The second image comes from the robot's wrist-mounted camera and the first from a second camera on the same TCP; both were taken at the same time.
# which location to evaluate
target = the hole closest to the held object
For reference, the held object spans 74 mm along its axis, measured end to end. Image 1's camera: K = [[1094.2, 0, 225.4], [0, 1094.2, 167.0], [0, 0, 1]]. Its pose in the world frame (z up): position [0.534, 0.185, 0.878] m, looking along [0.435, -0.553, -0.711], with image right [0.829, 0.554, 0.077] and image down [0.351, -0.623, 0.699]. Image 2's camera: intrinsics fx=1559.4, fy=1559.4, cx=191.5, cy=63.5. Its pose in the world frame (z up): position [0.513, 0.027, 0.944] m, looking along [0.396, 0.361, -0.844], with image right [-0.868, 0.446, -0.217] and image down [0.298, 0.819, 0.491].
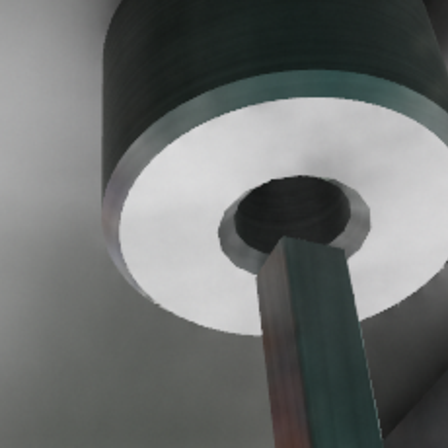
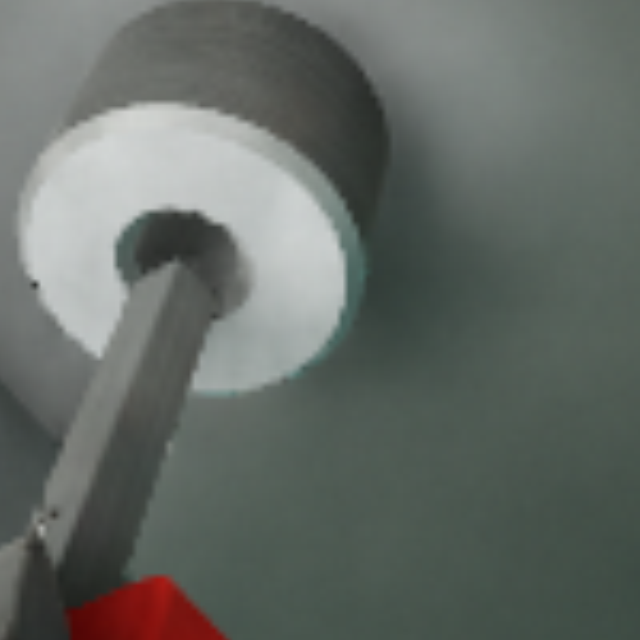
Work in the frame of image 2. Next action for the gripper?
It's lined up and straight, so push it straight in.
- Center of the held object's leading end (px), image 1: [299, 261]
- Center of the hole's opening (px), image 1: [294, 229]
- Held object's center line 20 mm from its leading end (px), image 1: [323, 417]
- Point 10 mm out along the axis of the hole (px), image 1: [305, 298]
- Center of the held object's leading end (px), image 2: [176, 292]
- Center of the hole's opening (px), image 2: [183, 266]
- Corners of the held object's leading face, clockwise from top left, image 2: [130, 281], [180, 255], [221, 302], [171, 328]
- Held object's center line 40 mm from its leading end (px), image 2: [81, 537]
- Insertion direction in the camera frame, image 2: [0.22, -0.49, 0.84]
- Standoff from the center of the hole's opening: 5.0 mm
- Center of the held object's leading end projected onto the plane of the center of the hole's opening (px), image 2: [185, 267]
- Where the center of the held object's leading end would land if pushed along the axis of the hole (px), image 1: [294, 228]
